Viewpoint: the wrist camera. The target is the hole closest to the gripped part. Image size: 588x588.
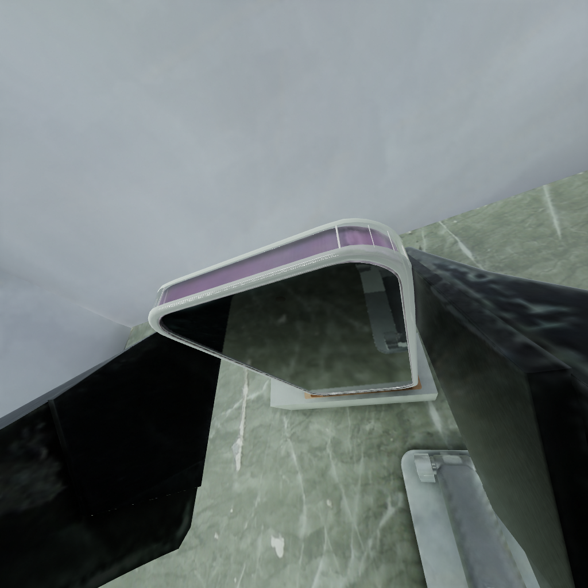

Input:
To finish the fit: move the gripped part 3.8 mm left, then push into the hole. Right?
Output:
Yes. It's already straight, so go ahead.
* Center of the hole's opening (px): [356, 385]
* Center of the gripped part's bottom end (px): [361, 385]
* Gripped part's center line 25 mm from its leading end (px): [353, 378]

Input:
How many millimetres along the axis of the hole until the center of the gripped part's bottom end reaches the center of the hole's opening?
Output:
Unclear from nearly end-on: roughly 0 to 6 mm. A side view would help.
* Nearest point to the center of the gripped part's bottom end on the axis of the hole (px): [356, 384]
